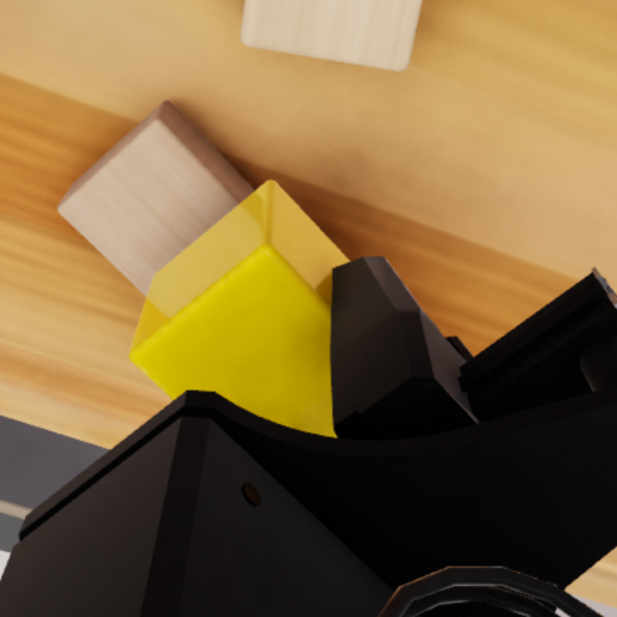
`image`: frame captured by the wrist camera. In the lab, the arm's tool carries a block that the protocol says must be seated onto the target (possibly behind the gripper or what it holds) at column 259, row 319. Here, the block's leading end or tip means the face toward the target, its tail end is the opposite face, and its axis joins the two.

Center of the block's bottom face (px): [321, 340]
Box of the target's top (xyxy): [51, 115, 450, 493]
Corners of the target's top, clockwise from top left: [51, 210], [157, 115], [450, 419], [346, 493]
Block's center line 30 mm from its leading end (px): [325, 431]
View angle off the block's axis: 29°
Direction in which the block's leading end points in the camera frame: [0.00, -0.39, 0.92]
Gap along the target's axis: 16 mm
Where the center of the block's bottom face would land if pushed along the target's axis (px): [320, 303]
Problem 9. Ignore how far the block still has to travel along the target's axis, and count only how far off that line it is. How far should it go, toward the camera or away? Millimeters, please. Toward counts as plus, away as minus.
-4 mm
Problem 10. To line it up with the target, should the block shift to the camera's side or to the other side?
the other side
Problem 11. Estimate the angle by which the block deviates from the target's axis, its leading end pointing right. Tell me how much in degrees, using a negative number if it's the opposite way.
-1
